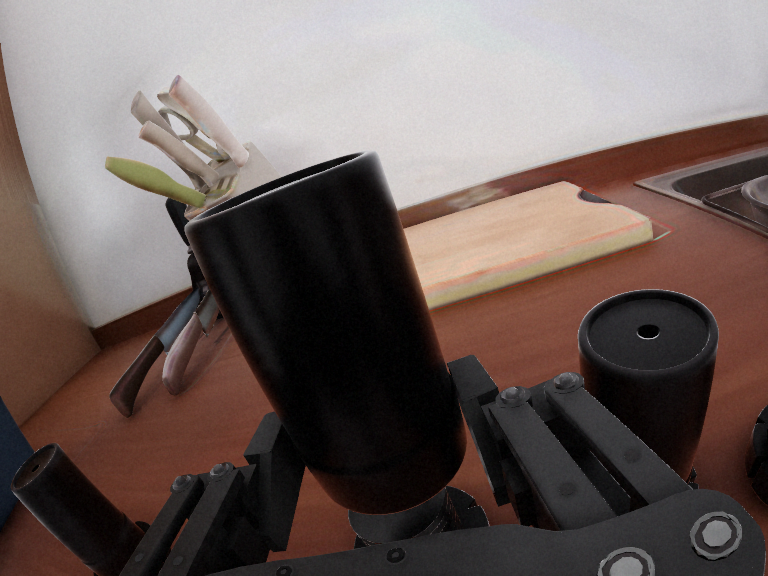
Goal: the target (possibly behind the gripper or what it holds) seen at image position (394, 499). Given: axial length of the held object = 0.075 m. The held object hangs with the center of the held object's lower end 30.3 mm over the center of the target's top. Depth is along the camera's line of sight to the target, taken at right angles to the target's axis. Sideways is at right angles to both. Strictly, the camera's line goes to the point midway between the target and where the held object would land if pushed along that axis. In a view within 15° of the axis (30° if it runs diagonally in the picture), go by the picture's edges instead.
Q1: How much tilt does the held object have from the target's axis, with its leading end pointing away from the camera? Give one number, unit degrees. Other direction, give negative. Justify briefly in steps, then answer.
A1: Leading end at [390, 449]
50 mm back along its center line: [322, 295]
If it were straight, that would be at [313, 294]
The difference has a component of 4.2 px nearer to the camera
At about 1.46 px/mm, that's 4.2 / 1.46 = 2.9 mm
Its rear end leans asin(2.9 / 50) = 3° that way, so its leading end points further from the camera
Answer: 3
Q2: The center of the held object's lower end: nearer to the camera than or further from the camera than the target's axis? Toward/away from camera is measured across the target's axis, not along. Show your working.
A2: Leading end at [390, 449], target at [394, 499]
Gap along the axis ≈ 30.3 mm
Pushed straight on, it lands at [420, 506]
Its miss has a component of 18.3 px nearer to the camera
Scale that way ≈ 2.25 px/mm
Offset = 18.3 / 2.25 = 8.1 mm
Answer: Nearer
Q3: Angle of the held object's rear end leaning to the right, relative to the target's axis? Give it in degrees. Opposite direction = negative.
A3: 2
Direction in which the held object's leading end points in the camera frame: [0.29, 0.87, 0.40]
